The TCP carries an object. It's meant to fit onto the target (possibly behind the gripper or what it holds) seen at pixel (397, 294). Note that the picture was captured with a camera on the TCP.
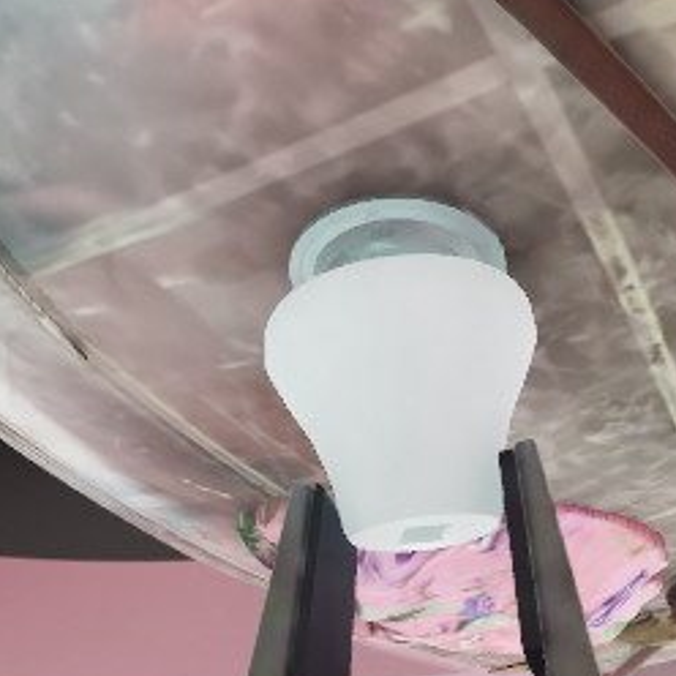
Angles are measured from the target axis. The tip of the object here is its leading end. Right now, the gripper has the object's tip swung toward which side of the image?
Left
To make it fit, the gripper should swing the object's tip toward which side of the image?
Right
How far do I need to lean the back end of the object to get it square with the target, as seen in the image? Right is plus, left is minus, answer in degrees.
-6°
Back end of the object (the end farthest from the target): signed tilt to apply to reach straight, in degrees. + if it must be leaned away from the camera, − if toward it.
-7°
